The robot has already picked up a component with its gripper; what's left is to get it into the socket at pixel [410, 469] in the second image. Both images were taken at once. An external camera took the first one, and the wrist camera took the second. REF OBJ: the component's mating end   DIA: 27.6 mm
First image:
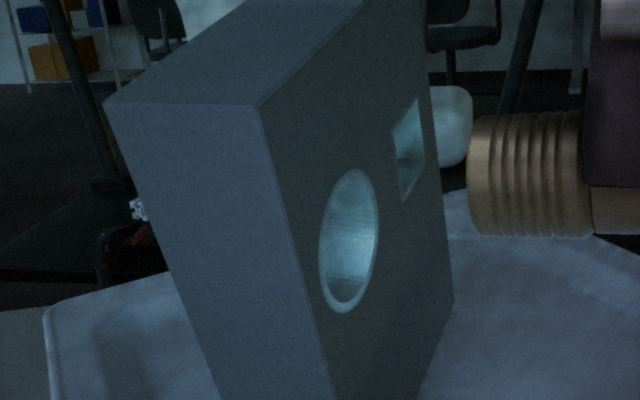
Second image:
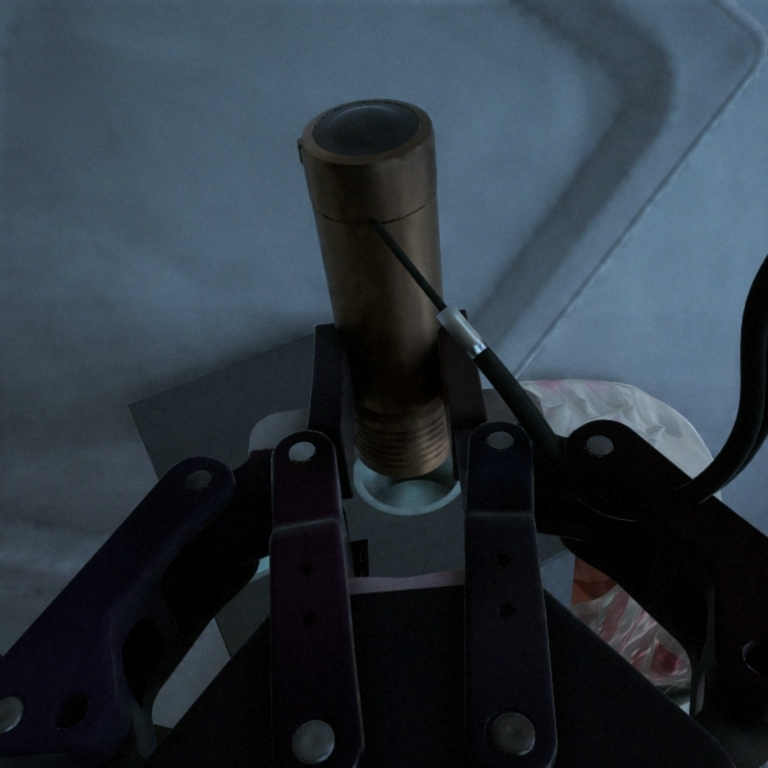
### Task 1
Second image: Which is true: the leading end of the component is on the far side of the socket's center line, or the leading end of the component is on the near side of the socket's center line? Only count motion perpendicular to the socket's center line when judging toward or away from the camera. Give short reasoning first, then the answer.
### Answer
The second image: leading end at (404, 438), socket at (410, 469)
The first image: leading end at (481, 176), socket at (351, 241)
Let g be the gap along the axis, d the offset away from the second image's camera, and s the offset to the right in the second image
s ≈ -0.6 mm
In the second image it looks 8.5 mm out along the axis: 0.68 g + 0.73 d = 8.5
In the first image it looks -18.0 mm across the axis (down is positive): 0.96 d + 0.28 s = -18.0
Solving: g = 32.4 mm, d = -18.6 mm
Answer: Near side
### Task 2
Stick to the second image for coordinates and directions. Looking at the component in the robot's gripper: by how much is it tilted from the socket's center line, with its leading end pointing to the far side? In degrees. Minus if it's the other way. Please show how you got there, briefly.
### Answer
Leading end at (404, 438)
50 mm back along its center line: (386, 296)
If it were straight, that would be at (385, 285)
The difference has a component of 10.8 px to the near side
At about 2.48 px/mm, that's 10.8 / 2.48 = 4.4 mm
Its back end leans asin(4.4 / 50) = 5° that way, so its leading end points to the far side
Answer: 5
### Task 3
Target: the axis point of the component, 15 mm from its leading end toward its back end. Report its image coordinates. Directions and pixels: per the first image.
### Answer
(550, 175)
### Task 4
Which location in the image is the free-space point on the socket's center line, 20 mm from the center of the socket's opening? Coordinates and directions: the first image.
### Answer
(426, 249)
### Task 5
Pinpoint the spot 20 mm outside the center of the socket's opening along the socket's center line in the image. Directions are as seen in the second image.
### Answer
(405, 424)
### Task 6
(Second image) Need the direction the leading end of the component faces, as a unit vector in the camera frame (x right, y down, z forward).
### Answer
[0.10, 0.69, 0.72]
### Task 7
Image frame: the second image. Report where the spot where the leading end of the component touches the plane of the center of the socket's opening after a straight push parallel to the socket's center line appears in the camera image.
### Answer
(414, 515)
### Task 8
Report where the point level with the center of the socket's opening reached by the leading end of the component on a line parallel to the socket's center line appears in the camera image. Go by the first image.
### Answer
(352, 168)
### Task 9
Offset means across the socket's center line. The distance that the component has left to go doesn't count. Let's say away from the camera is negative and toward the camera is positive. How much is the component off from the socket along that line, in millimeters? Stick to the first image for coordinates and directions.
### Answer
+3.5 mm
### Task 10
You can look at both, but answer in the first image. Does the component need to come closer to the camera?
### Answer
No.
